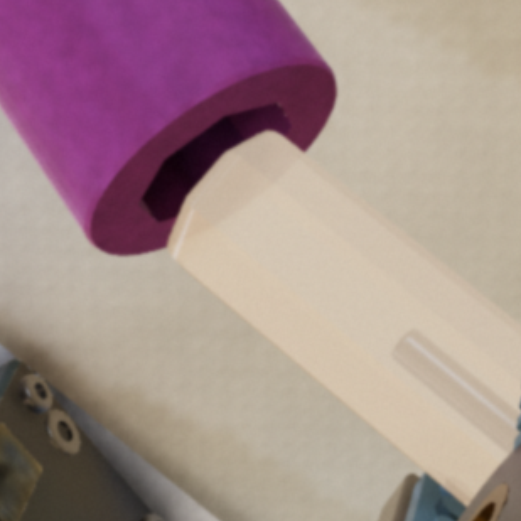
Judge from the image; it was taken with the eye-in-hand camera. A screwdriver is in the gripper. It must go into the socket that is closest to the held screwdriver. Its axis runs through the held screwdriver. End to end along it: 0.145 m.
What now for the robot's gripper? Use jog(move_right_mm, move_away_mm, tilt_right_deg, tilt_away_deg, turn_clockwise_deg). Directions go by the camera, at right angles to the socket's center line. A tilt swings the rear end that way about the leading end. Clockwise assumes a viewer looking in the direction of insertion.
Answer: jog(1.4, 10.3, -14, -2, 0)

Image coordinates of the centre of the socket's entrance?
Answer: [216, 163]

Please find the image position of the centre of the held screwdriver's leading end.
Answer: [218, 191]

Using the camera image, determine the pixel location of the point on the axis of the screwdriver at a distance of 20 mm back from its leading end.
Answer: [384, 327]

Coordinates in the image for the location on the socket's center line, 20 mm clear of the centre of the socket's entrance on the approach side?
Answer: [329, 321]

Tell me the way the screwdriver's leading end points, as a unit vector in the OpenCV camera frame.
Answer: [-0.75, -0.60, 0.25]

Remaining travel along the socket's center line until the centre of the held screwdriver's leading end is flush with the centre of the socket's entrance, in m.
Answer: 0.007 m

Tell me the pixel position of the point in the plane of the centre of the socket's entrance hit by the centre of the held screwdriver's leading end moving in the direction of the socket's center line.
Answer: [180, 138]

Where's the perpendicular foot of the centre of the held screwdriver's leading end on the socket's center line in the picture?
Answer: [253, 214]

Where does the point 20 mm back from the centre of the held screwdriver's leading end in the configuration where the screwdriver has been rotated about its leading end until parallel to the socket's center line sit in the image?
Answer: [341, 364]
